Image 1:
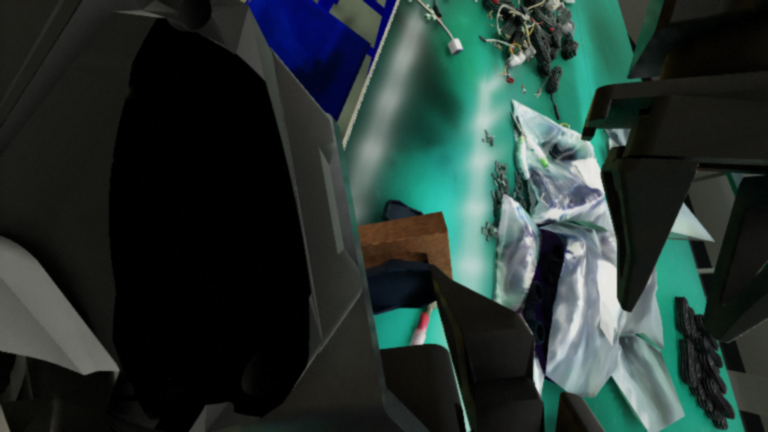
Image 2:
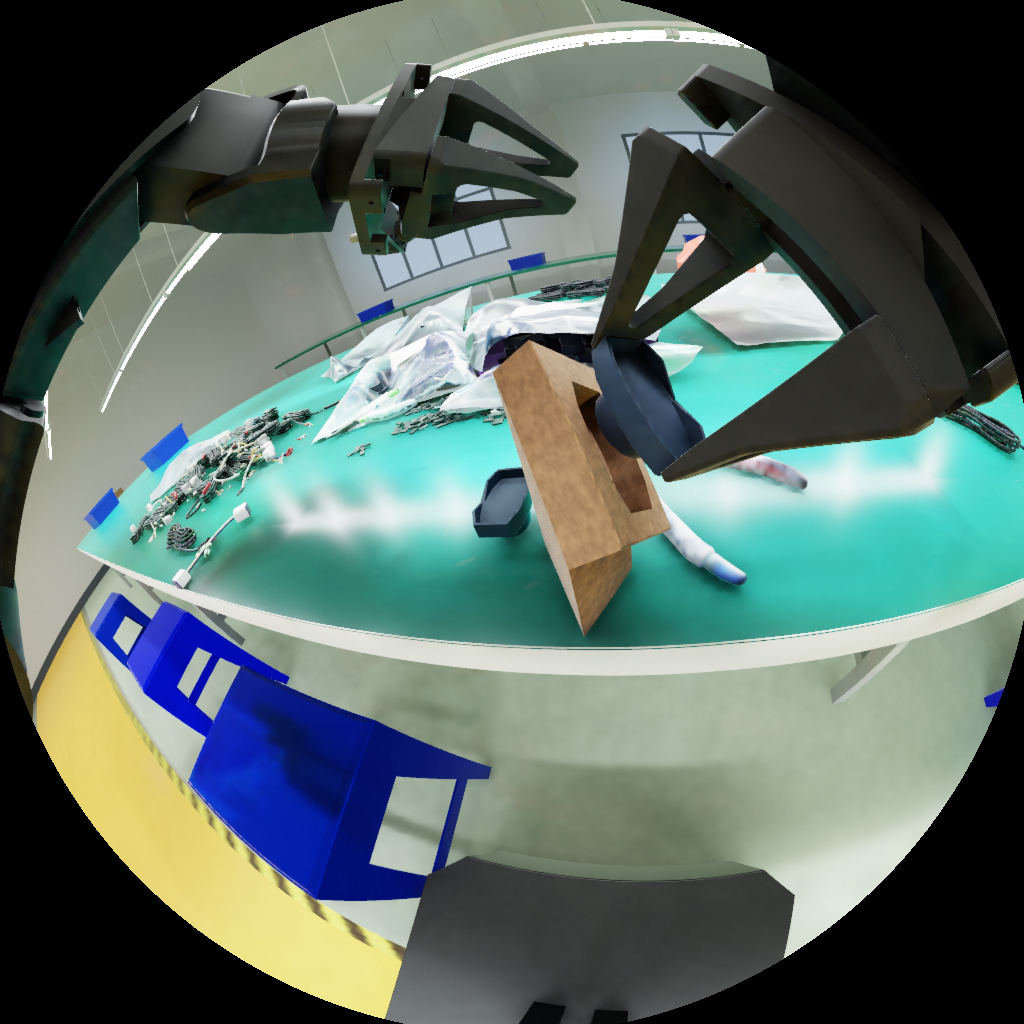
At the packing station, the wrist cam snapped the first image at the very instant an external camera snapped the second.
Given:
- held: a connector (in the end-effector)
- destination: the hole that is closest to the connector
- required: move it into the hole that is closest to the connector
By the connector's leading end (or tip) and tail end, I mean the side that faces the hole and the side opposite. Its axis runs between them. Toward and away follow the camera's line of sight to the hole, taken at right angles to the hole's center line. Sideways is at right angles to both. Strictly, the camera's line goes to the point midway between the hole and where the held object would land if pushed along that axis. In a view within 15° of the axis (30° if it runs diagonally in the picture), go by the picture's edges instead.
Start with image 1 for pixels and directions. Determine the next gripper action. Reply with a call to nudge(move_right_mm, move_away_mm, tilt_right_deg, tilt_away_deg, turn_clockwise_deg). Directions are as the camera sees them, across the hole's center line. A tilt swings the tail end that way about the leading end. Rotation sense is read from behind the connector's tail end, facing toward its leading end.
nudge(-2.9, 4.3, 3, 23, 0)
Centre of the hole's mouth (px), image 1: (391, 269)
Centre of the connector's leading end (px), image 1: (395, 273)
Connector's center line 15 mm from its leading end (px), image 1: (394, 284)
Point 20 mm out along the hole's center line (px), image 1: (391, 293)
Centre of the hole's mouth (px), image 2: (614, 445)
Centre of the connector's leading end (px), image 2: (621, 427)
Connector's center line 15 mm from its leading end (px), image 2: (644, 405)
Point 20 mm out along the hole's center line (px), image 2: (656, 420)
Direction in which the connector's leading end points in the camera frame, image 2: [-0.34, 0.34, 0.88]
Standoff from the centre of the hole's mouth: 7.0 mm
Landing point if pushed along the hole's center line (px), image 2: (606, 436)
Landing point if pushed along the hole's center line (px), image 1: (394, 265)

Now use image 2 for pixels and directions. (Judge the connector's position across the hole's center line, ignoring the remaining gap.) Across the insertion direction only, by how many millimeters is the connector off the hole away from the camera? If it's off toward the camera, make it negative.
-2.4 mm
